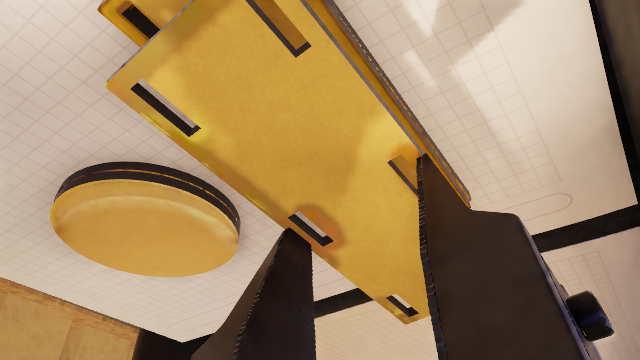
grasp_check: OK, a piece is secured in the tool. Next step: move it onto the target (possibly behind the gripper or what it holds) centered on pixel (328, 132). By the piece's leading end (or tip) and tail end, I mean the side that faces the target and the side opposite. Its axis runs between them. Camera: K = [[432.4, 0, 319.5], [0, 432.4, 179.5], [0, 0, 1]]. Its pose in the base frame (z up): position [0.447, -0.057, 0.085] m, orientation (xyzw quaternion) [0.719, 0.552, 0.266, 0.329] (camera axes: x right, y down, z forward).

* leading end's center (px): [357, 195]
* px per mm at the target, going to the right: 4.1
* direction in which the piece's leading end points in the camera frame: [-0.02, -0.67, 0.74]
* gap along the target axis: 16.3 mm
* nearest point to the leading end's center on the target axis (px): [331, 184]

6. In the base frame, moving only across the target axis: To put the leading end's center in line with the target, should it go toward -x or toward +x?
-x

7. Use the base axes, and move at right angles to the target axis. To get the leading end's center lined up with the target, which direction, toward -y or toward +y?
-y

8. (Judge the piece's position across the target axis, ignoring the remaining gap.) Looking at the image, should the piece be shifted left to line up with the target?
Yes

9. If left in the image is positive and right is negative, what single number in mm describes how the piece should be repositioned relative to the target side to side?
+5.6 mm

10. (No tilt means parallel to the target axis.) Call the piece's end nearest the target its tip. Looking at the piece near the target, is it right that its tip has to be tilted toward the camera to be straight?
Yes

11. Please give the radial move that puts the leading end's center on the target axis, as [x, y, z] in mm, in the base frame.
[-5.3, -4.8, 0.0]

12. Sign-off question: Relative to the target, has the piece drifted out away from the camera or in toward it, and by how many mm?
Out away from the camera, 4.4 mm

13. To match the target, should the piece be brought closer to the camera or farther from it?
Closer

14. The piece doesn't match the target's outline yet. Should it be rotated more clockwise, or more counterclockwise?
It should be rotated more clockwise.

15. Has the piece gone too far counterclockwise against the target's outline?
Yes

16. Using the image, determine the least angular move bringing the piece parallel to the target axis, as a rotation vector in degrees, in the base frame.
[2, 8, 0]
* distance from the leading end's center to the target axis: 7.1 mm
